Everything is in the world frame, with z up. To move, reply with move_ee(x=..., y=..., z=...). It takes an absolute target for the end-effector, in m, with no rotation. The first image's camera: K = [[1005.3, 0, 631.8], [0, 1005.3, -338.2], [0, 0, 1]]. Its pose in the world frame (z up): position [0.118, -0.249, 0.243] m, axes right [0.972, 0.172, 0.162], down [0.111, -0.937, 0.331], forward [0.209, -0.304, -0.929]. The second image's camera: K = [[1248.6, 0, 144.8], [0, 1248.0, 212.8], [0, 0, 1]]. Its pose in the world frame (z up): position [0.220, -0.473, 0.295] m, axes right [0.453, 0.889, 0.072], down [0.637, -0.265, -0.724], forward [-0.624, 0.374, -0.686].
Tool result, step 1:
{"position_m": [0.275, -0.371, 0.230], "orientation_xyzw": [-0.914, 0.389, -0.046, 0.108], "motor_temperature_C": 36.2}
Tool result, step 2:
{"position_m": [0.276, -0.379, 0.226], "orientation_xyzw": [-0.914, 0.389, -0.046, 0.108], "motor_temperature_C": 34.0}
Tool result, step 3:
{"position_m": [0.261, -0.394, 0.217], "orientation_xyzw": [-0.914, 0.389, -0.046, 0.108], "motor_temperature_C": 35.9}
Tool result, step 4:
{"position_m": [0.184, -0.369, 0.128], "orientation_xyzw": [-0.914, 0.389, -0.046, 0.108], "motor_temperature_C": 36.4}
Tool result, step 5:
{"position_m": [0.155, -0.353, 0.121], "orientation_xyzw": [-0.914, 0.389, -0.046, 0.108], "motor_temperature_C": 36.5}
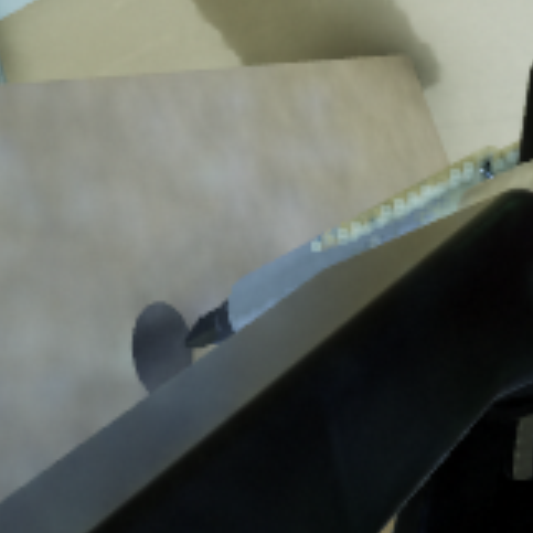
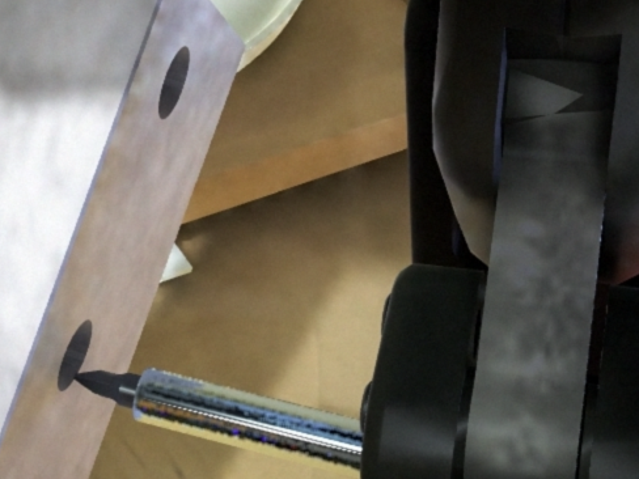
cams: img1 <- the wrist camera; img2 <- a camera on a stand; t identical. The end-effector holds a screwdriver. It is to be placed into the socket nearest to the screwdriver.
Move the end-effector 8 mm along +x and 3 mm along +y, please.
move_ee(x=0.163, y=-0.350, z=0.121)

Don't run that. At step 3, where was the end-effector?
[0.261, -0.394, 0.217]

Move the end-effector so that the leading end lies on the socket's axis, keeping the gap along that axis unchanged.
move_ee(x=0.153, y=-0.351, z=0.123)
